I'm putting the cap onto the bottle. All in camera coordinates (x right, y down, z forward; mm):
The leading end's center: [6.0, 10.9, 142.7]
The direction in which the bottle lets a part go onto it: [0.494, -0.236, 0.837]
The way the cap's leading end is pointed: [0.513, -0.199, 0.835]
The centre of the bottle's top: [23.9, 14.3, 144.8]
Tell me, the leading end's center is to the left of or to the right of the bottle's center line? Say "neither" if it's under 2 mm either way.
Left

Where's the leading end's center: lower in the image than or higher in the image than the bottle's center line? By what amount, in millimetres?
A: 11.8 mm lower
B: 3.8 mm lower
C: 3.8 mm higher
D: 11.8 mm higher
C

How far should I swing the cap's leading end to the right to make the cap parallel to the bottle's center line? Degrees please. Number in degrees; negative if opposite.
-1

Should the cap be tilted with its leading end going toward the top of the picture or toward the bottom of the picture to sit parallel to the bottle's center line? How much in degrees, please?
Up, 2°
